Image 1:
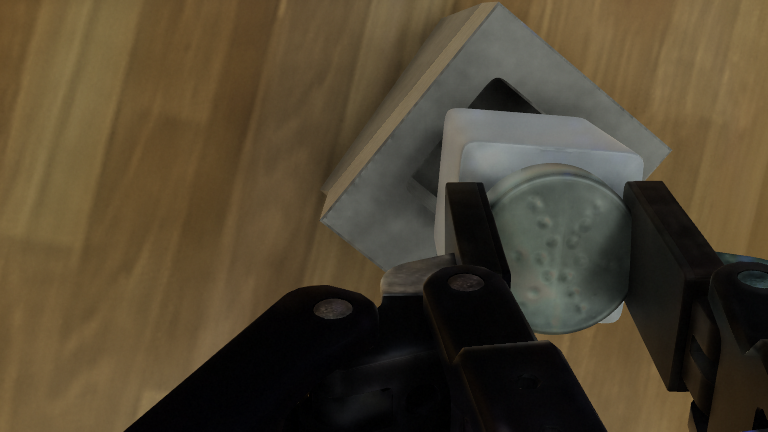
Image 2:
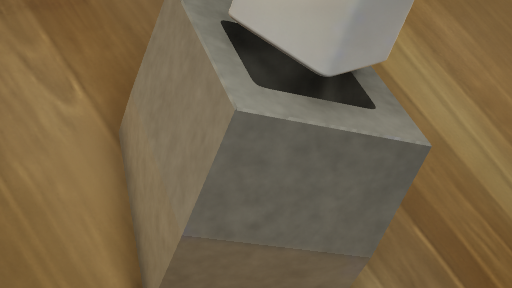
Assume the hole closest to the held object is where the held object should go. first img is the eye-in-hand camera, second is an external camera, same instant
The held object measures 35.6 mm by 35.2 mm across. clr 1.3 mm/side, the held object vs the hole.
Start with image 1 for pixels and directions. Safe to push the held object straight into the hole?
Not yet. Turn the held object 35° clockwise, as seen from its rear end. Then guide it straight in.
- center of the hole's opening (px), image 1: (505, 177)
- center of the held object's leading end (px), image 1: (509, 181)
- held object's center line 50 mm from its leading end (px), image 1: (543, 234)
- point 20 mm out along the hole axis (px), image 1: (515, 192)
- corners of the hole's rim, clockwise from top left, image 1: (496, 72), (609, 167), (513, 276), (401, 187)
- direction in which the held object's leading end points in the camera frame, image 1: [0.00, -0.24, 0.97]
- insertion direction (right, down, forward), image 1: [0.00, -0.22, 0.98]
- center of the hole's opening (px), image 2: (296, 63)
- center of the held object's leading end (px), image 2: (307, 40)
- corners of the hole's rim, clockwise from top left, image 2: (217, 18), (331, 44), (379, 110), (255, 86)
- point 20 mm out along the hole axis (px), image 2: (324, 0)
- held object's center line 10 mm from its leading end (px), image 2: (321, 8)
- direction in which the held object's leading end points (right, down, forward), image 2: [-0.34, 0.83, 0.45]
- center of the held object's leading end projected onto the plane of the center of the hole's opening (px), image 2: (297, 64)
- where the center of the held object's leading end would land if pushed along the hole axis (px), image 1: (505, 176)
